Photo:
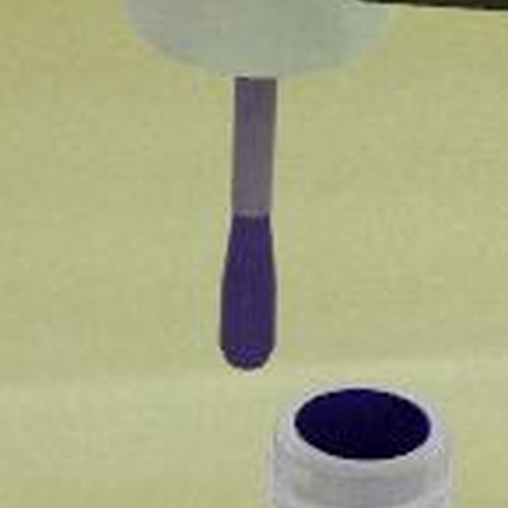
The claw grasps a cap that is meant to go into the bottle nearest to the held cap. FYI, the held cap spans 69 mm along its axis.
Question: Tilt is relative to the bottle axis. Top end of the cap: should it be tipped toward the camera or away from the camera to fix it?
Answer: away
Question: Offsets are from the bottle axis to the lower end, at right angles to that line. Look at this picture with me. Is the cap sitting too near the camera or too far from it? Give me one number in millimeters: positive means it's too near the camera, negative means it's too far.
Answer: -3 mm
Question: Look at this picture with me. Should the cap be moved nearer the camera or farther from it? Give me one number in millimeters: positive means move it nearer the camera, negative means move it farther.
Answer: +3 mm
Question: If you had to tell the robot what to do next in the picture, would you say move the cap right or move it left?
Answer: I'd say move it right.
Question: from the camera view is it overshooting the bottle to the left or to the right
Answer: to the left
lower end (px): (246, 358)
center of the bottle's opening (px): (362, 422)
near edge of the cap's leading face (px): (245, 376)
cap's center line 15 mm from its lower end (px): (252, 174)
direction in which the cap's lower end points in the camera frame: [-0.06, 0.81, 0.59]
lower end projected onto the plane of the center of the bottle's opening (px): (245, 390)
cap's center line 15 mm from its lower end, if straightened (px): (252, 164)
